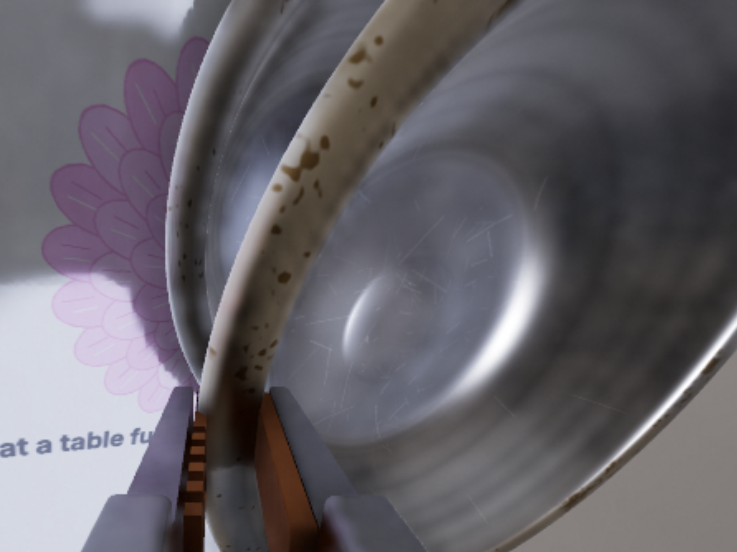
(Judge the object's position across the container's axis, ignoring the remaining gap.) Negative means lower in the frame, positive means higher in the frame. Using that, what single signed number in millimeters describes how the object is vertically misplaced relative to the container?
-25 mm

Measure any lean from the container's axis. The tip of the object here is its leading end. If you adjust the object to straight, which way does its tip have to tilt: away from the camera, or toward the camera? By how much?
Toward the camera, 7 degrees

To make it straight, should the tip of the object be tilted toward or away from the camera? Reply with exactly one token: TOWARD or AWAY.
TOWARD
